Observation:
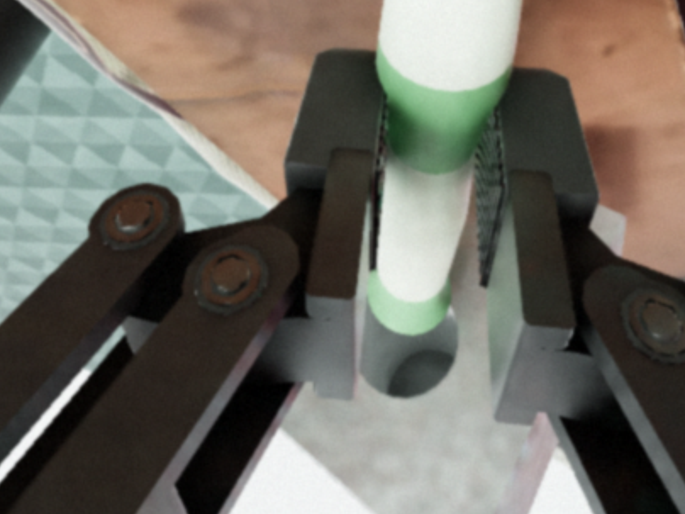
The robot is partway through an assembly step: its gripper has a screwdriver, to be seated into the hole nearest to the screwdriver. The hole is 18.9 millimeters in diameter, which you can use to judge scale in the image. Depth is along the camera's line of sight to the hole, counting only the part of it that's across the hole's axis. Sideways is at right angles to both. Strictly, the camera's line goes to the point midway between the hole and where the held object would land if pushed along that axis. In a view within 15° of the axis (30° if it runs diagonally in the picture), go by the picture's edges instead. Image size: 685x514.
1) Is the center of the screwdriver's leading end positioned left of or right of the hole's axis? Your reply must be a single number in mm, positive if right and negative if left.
3.4
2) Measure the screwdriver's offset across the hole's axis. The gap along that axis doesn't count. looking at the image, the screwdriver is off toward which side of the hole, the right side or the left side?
the right side
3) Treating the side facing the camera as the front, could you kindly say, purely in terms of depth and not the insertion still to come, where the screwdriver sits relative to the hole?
Behind it
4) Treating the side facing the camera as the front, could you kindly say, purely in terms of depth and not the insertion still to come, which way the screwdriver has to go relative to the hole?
Toward the front
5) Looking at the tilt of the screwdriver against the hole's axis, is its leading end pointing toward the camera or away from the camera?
away
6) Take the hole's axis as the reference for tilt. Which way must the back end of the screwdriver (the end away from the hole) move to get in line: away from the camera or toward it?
Away from the camera
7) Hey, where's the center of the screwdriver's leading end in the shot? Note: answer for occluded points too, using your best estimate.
[408, 293]
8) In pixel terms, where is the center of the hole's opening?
[404, 336]
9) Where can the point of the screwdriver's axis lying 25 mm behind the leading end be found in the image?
[418, 228]
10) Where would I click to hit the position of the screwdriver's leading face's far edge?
[393, 255]
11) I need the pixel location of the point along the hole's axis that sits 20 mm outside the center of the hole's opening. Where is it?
[383, 285]
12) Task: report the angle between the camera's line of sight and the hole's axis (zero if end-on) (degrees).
22 deg
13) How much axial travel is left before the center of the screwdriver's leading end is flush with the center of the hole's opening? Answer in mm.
2.9 mm
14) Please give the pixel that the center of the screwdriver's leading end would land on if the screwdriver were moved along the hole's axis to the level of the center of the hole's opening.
[411, 300]
